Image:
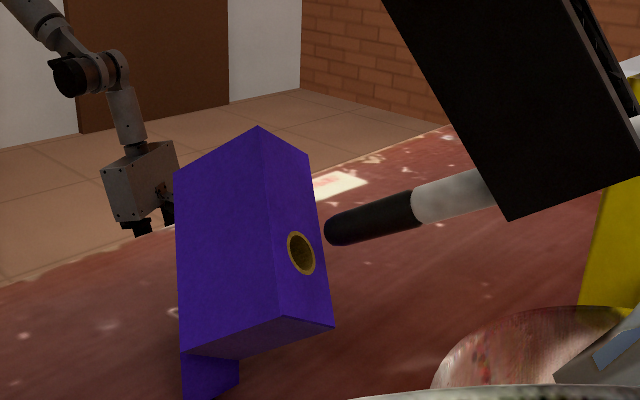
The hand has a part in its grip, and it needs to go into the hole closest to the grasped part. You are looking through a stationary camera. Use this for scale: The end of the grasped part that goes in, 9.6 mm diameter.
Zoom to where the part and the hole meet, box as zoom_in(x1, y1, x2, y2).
zoom_in(200, 100, 400, 300)
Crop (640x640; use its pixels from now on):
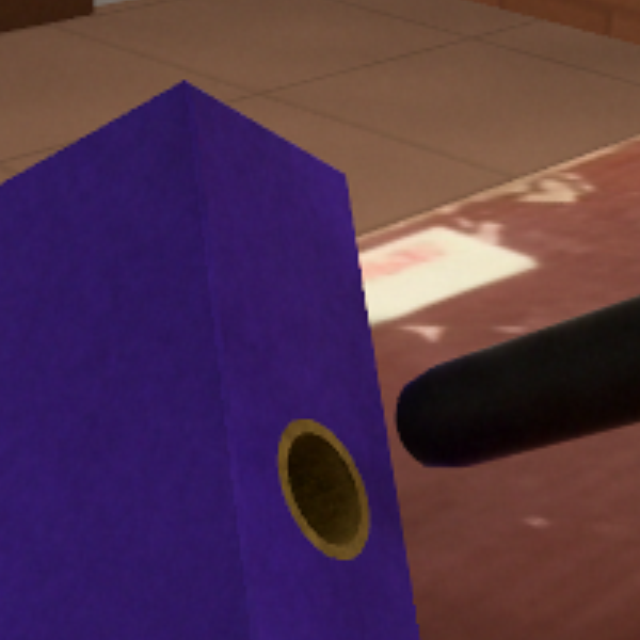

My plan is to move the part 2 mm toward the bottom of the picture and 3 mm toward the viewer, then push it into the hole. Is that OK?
Not yet. Swing the part's tail end 5° toward the top of the picture and 6° away from the viewer, pivoting on its leading end. Then make that move, and push it straight in.

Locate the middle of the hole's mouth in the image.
[324, 488]

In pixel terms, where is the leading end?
[415, 426]

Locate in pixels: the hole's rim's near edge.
[295, 501]

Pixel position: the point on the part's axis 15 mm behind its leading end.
[559, 383]

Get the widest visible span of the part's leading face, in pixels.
93

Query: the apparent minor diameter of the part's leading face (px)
52

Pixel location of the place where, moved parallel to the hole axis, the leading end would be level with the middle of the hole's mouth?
[331, 462]

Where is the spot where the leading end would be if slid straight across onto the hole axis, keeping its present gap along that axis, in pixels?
[410, 453]
